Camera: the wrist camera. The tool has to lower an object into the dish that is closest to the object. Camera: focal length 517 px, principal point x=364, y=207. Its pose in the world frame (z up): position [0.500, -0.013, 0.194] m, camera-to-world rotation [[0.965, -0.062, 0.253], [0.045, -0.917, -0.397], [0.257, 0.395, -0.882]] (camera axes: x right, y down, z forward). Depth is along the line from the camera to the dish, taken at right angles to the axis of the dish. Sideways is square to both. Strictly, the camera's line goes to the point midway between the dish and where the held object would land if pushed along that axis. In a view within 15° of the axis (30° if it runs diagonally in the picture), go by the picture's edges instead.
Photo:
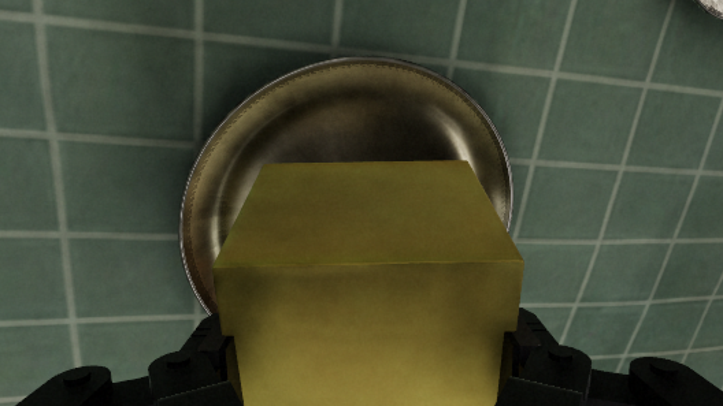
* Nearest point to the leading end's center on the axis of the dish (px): x=369, y=251

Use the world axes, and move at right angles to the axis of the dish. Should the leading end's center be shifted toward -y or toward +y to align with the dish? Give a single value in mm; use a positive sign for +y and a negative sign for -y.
-1

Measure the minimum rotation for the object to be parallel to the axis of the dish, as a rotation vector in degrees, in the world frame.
[-1, 15, 0]
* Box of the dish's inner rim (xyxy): [184, 62, 505, 362]
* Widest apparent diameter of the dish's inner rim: 330 px
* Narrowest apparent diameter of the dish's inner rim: 288 px
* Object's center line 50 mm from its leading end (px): x=367, y=336
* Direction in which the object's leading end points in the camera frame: [-0.01, -0.41, 0.91]

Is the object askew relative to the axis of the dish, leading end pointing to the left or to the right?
Right
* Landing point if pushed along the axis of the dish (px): x=354, y=229
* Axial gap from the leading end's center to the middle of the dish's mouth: 18 mm
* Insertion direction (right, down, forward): [-0.26, -0.39, 0.88]

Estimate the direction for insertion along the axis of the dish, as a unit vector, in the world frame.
[0.00, 0.00, -1.00]
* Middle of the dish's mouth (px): x=357, y=231
